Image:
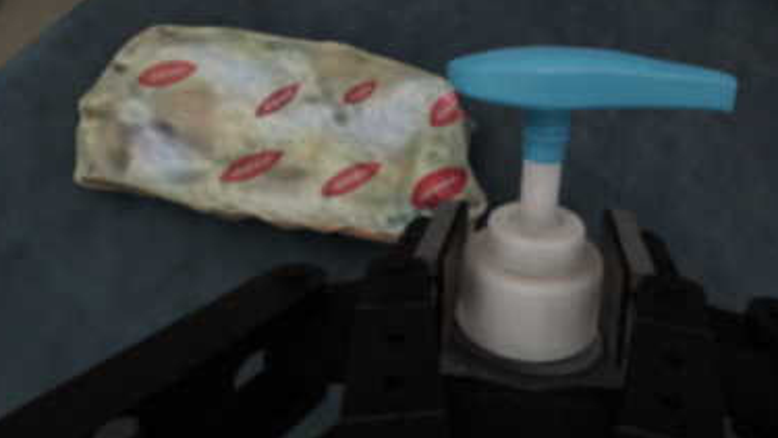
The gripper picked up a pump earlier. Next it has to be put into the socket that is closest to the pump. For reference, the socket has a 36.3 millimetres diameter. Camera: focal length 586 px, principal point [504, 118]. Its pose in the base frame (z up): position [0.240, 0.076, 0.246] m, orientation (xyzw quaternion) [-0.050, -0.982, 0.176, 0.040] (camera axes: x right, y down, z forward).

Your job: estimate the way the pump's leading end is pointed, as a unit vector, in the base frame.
[0.13, 0.80, -0.59]
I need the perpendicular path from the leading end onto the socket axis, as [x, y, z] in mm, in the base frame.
[-0.6, -3.3, -5.3]
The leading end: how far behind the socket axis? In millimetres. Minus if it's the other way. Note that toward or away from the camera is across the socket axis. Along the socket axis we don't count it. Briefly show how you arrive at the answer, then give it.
Leading end at [527, 315], socket at [521, 321]
Gap along the axis ≈ 5.3 mm
Pushed straight in, it lands at [522, 334]
Its miss has a component of 12.3 px toward the viewer
Scale that way ≈ 2.01 px/mm
Offset = 12.3 / 2.01 = 6.1 mm
Answer: -6.1
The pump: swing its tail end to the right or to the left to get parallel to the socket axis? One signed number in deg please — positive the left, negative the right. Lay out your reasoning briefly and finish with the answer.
Leading end at [527, 315]
50 mm back along its center line: [545, 129]
If it were straight, that would be at [571, 129]
The difference has a component of 24.5 px to the left
At about 4.23 px/mm, that's 24.5 / 4.23 = 5.8 mm
Its tail end leans asin(5.8 / 50) = 7° that way, so its leading end points to the right
Answer: -7
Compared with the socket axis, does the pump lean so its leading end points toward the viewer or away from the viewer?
Away
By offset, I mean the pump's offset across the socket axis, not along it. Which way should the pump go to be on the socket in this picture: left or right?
left
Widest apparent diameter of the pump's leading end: 139 px
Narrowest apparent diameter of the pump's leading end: 81 px
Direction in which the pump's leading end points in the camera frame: [-0.08, 0.96, 0.26]
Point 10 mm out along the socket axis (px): [529, 287]
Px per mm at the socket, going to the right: 3.7
